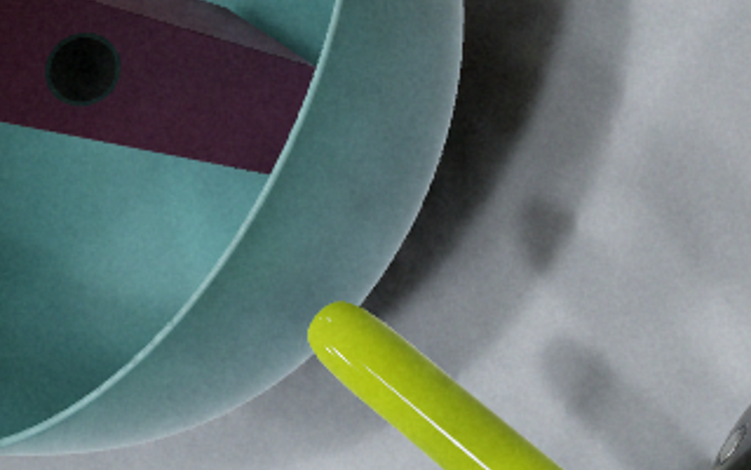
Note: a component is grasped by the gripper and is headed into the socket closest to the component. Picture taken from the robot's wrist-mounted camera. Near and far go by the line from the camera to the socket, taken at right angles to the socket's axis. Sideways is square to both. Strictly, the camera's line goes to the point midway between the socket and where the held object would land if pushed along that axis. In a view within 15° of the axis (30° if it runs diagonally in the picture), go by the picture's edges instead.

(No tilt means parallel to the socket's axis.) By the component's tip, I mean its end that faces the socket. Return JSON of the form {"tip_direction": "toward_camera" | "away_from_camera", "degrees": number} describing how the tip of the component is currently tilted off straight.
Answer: {"tip_direction": "toward_camera", "degrees": 15}
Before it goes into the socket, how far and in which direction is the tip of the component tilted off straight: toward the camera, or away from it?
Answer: 15° toward the camera
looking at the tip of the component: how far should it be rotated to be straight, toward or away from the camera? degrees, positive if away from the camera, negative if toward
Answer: +15°
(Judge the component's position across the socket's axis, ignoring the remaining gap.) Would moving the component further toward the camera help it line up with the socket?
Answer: Yes
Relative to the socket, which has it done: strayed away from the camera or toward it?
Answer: away
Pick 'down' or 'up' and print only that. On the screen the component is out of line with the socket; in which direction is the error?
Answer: down
